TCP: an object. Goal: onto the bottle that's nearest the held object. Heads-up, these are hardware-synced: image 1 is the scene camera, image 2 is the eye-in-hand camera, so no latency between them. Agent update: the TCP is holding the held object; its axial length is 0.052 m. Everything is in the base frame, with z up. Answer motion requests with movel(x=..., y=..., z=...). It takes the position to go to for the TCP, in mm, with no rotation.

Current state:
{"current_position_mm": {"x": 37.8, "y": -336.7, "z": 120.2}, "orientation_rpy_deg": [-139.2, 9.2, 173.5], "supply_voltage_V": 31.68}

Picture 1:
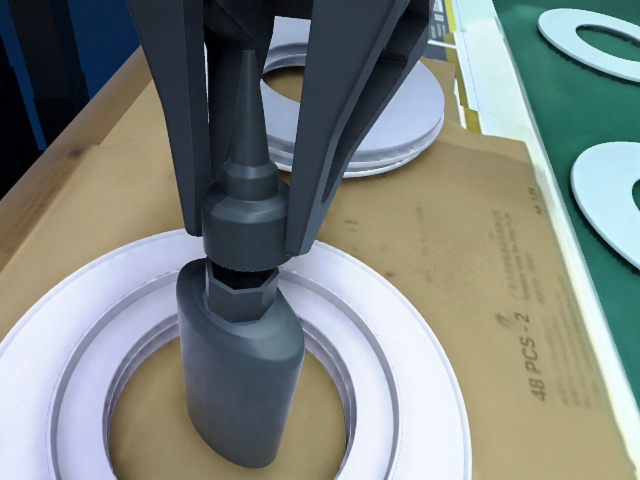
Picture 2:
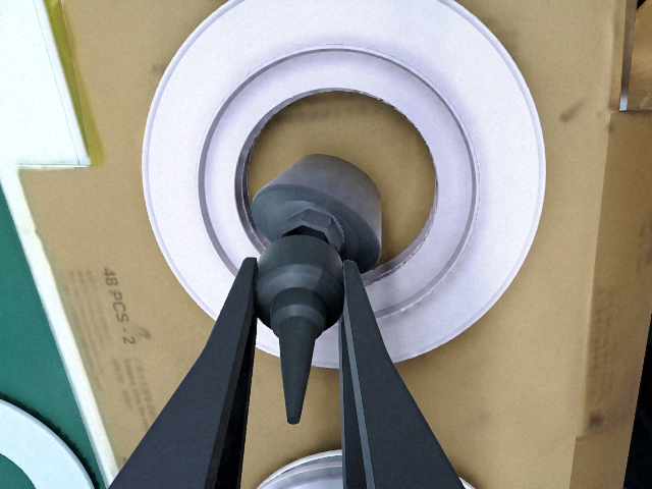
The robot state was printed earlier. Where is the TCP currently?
{"x": 37.8, "y": -336.7, "z": 120.2}
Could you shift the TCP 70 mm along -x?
movel(x=-32.2, y=-336.7, z=120.2)
